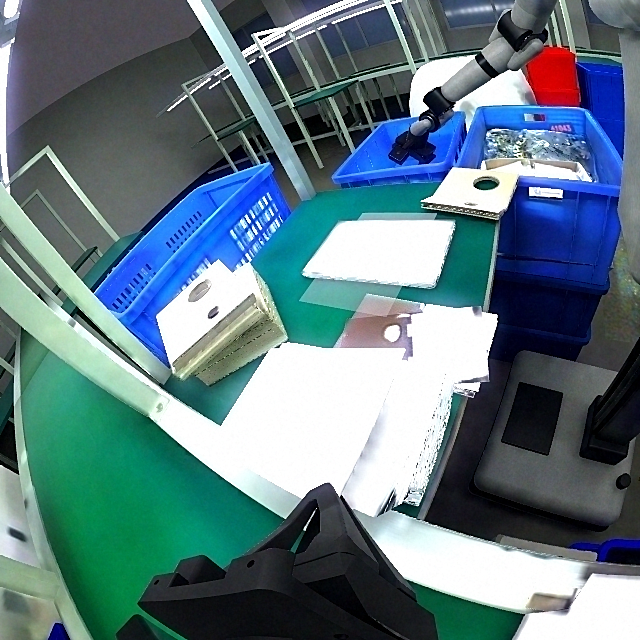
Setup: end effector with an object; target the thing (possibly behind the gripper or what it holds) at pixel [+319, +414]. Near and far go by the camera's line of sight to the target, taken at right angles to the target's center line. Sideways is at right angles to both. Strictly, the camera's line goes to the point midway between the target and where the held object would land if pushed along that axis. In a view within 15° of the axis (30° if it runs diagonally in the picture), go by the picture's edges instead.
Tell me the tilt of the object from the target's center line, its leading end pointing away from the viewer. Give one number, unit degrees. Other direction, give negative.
-15
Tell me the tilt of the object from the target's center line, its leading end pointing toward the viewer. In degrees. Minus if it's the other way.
15
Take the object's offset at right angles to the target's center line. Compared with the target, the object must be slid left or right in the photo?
Right
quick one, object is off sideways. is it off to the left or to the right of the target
to the left
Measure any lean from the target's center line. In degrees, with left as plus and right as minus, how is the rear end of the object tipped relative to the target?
+3°
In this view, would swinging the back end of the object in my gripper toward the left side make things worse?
Yes
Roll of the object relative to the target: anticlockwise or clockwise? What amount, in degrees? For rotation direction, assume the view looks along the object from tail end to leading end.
1° anticlockwise
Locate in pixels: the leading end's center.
(291, 408)
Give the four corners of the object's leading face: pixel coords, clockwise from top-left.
(271, 349), (406, 349), (331, 513), (211, 444)
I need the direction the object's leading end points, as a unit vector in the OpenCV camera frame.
[0.58, 0.66, 0.48]
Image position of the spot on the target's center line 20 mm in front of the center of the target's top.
(309, 403)
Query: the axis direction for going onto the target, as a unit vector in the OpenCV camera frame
[0.39, 0.63, 0.67]
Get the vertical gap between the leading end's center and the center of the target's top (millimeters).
23.6
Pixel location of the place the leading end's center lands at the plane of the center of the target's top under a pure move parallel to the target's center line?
(305, 420)
